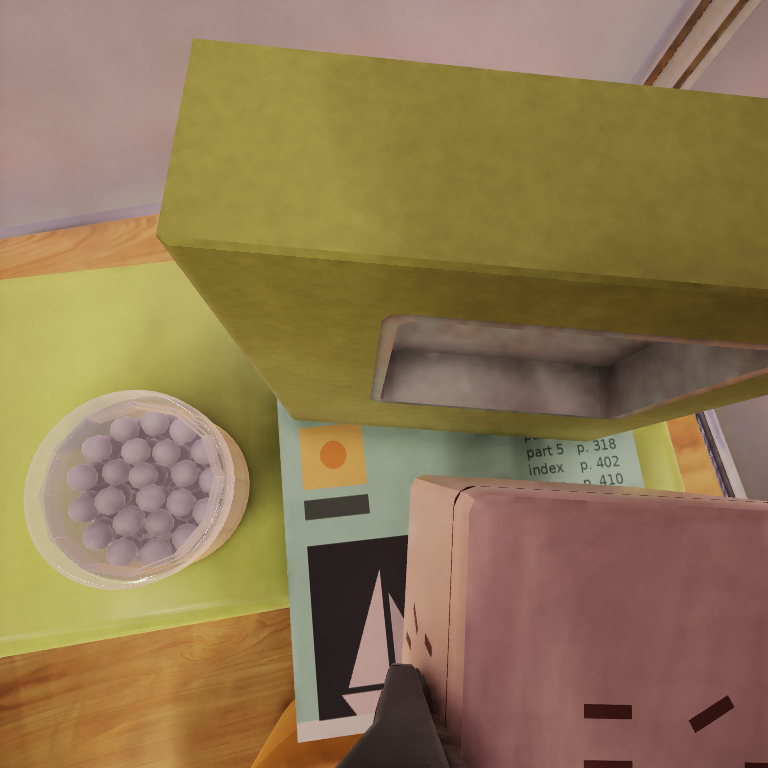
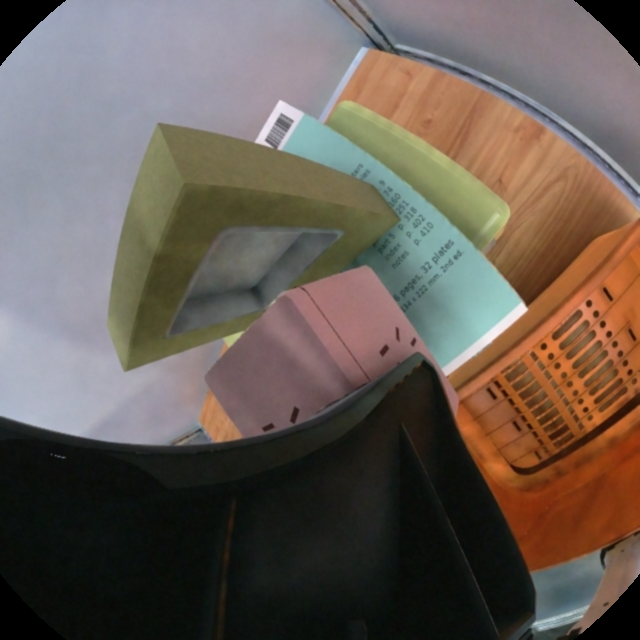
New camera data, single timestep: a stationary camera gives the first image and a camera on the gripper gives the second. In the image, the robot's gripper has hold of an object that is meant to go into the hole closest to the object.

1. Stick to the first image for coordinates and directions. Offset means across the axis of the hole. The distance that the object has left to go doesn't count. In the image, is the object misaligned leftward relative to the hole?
No
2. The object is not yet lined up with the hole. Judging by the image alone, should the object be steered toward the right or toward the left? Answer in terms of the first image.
Toward the left
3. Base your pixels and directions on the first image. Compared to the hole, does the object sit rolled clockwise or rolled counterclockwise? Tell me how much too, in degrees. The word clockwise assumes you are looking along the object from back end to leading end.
Clockwise, 2 degrees
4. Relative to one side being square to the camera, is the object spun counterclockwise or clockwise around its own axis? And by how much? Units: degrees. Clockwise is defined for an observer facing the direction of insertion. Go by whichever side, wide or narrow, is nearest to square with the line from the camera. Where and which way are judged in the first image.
Clockwise, 26 degrees
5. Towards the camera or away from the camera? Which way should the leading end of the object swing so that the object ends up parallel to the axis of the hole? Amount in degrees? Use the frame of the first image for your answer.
Away, 5 degrees
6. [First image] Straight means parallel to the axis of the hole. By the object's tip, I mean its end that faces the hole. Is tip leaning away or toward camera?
toward
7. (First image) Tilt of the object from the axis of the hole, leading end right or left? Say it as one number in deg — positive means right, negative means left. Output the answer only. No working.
1
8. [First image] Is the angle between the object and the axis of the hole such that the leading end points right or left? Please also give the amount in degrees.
Right, 1 degree
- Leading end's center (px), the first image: [575, 486]
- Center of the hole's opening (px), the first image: [536, 383]
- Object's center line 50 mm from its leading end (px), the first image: [574, 756]
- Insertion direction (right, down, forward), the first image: [0.07, -0.97, 0.23]
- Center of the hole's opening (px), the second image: [251, 283]
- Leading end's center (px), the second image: [284, 317]
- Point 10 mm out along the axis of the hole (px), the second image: [262, 303]
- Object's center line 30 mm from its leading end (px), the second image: [330, 381]
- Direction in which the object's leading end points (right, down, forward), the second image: [-0.58, -0.81, 0.07]
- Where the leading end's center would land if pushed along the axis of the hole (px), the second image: [258, 273]
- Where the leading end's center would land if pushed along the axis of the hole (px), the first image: [573, 385]
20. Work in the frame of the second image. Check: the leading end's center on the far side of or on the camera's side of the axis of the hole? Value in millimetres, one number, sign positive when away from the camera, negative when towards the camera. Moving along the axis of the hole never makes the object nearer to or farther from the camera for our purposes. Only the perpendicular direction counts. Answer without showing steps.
-6
